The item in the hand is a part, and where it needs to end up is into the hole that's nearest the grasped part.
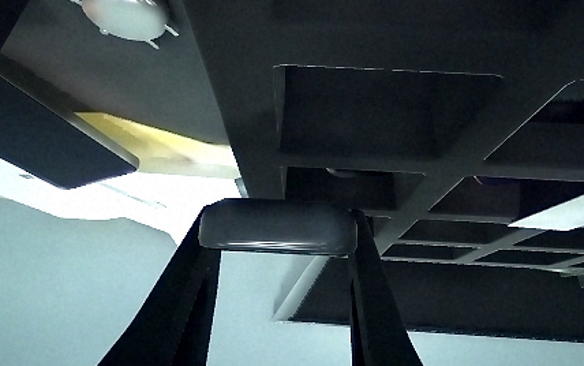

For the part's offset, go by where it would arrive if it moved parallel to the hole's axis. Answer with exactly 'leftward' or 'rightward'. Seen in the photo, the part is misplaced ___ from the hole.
leftward
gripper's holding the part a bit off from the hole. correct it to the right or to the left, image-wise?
to the right
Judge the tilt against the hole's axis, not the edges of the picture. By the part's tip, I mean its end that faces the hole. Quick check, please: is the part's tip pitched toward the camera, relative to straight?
Yes
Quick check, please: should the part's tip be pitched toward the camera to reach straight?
No
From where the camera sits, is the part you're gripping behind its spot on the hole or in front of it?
In front
